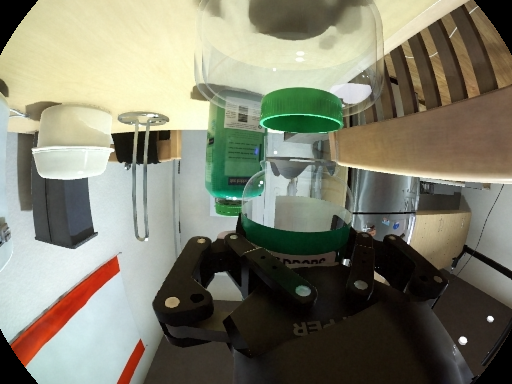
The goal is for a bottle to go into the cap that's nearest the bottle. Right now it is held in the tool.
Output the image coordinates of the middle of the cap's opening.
(301, 124)

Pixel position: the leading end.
(301, 137)

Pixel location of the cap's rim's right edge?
(340, 127)

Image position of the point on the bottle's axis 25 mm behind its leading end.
(299, 174)

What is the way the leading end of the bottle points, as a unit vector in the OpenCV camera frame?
[0.02, -0.97, -0.23]

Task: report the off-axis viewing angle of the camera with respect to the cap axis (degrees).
77

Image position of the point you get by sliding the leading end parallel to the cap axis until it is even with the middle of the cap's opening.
(301, 123)

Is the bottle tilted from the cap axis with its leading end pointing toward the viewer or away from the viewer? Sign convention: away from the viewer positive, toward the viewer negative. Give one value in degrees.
-6

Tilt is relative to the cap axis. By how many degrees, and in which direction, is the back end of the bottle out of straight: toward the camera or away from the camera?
6°, away from the camera

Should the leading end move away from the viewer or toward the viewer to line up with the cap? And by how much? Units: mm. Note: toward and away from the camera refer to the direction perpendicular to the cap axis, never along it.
Unclear from this view: probably between 1.0 mm toward and 13.0 mm away. A closer look or another angle would help.
